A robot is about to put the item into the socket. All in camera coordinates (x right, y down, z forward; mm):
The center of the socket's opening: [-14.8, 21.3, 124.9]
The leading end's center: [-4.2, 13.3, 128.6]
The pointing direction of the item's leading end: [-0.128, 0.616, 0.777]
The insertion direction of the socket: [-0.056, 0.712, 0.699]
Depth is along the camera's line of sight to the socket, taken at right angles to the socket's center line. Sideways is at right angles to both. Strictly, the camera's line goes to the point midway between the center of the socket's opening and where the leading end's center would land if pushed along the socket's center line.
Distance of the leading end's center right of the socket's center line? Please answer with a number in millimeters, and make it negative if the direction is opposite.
10.7
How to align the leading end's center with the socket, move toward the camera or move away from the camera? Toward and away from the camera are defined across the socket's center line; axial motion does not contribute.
Toward
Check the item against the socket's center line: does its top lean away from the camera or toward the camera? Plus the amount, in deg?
7° toward
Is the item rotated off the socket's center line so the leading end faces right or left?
Left
